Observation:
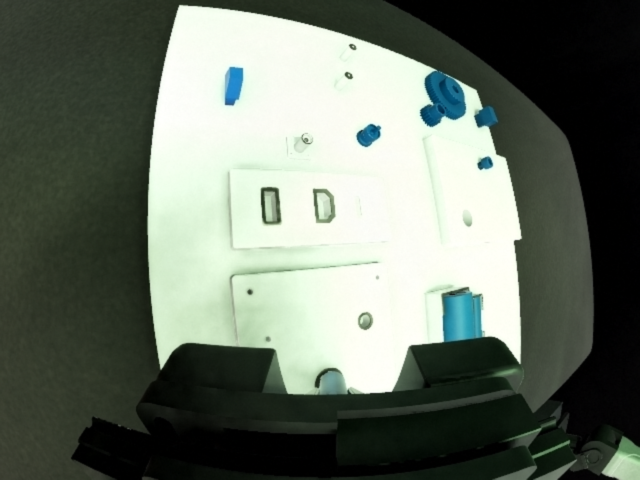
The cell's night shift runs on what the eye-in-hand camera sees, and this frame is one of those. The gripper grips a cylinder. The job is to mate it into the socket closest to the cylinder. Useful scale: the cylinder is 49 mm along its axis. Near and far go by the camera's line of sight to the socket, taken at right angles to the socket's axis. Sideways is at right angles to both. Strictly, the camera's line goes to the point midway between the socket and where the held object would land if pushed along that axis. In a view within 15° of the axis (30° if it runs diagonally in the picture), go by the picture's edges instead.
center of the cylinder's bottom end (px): (332, 383)
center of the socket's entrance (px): (330, 383)
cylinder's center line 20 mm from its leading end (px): (333, 392)
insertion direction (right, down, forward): [-0.43, 0.15, 0.89]
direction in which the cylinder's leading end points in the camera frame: [0.03, 0.20, 0.98]
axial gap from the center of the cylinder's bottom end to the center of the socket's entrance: 7.6 mm
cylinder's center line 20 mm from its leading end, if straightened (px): (349, 392)
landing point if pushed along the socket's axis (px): (327, 379)
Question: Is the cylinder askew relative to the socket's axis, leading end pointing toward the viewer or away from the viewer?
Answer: away
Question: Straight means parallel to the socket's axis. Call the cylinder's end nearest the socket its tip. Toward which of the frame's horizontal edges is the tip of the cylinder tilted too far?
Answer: Toward the top edge
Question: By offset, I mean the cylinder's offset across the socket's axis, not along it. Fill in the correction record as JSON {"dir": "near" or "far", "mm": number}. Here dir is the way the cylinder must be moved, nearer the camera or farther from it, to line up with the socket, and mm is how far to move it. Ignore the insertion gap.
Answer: {"dir": "far", "mm": 3.3}
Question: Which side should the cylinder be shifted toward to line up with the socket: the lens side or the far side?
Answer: the far side
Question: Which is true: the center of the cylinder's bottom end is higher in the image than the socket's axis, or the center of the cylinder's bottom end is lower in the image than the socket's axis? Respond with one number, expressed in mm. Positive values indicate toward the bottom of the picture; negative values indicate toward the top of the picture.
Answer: -1.1
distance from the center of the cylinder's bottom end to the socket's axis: 3.5 mm
